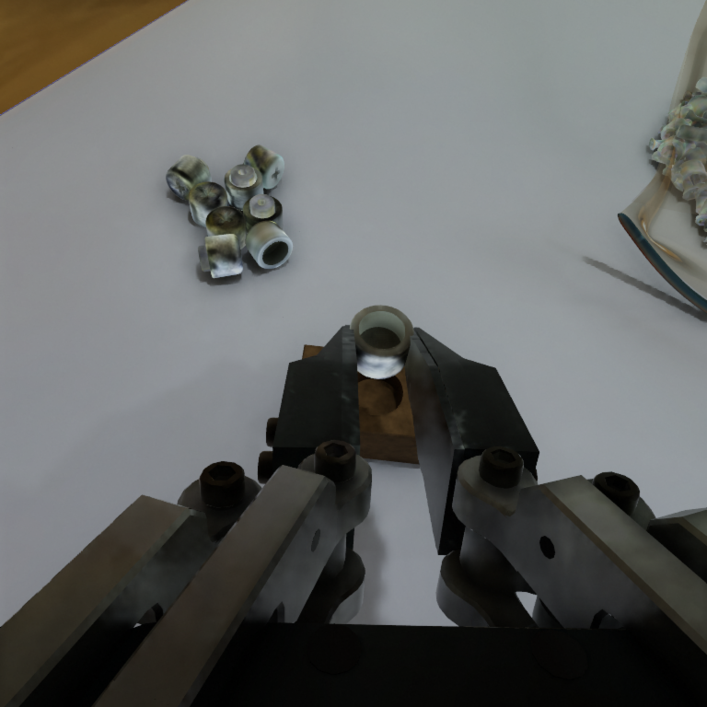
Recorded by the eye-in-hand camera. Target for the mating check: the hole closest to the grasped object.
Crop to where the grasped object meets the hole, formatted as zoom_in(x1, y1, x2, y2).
zoom_in(250, 290, 440, 480)
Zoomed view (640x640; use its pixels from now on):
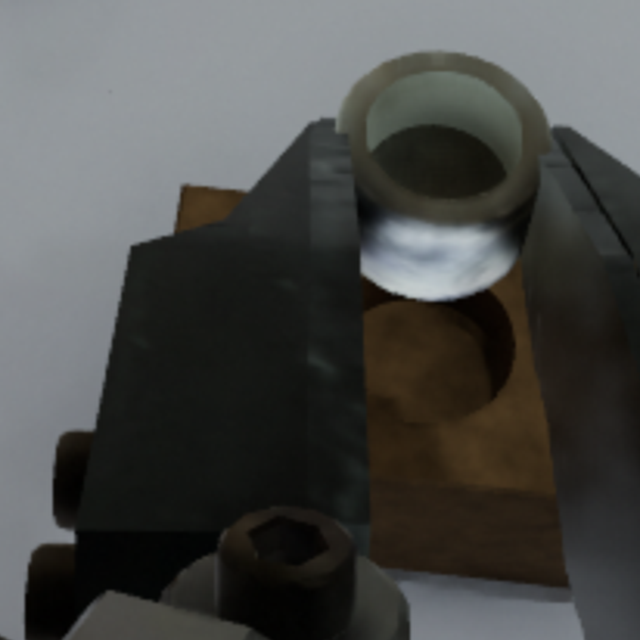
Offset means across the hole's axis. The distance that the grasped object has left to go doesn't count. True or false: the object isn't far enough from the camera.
True
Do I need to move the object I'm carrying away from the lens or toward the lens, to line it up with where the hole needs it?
I need to move it away from the lens.
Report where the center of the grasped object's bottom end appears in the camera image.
[428, 225]
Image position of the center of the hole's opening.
[424, 340]
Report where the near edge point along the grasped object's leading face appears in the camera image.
[410, 308]
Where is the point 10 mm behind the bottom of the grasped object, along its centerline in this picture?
[442, 147]
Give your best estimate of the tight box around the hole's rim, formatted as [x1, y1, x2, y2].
[332, 261, 514, 423]
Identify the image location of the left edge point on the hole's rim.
[334, 321]
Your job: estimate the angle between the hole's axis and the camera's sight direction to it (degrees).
29
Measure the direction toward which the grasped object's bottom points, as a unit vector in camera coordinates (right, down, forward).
[-0.06, 0.54, 0.84]
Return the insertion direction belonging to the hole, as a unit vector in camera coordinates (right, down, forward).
[-0.07, 0.53, 0.85]
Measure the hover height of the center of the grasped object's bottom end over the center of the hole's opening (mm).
26.7
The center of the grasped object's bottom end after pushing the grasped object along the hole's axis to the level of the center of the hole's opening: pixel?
[395, 389]
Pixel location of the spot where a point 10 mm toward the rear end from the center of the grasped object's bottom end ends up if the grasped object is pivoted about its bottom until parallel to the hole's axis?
[443, 149]
